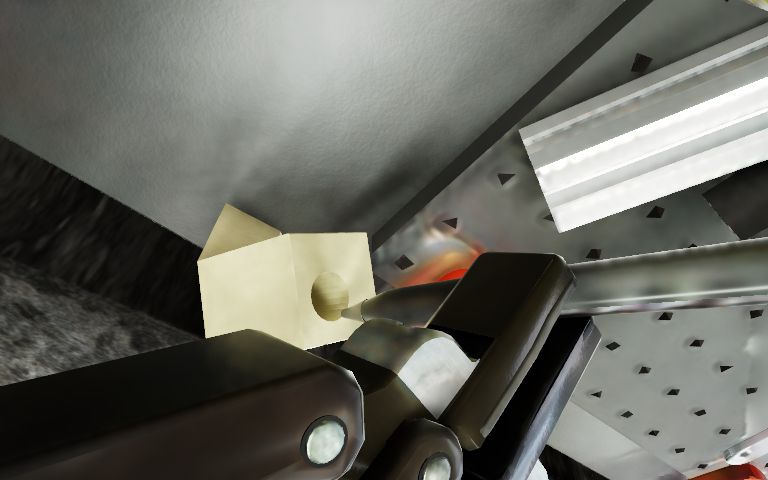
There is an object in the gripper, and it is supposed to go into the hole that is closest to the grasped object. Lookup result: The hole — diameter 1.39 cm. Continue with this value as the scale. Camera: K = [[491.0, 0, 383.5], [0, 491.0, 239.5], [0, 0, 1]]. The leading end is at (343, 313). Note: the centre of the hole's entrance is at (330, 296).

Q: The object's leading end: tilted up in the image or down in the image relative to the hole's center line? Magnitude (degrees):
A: up, 0.5°
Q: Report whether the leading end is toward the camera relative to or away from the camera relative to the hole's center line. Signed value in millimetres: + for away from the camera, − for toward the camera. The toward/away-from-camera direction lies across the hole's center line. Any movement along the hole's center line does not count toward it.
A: 2
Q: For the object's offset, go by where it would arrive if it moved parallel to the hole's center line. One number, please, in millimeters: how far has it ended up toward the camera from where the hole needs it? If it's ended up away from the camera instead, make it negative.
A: -2 mm
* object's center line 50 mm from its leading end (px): (505, 297)
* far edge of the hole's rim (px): (348, 294)
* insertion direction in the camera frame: [-0.73, 0.18, 0.66]
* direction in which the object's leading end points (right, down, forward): [-0.73, 0.17, 0.66]
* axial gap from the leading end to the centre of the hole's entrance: 2 mm
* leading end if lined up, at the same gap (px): (335, 295)
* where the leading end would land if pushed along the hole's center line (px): (338, 314)
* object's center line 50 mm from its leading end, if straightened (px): (504, 295)
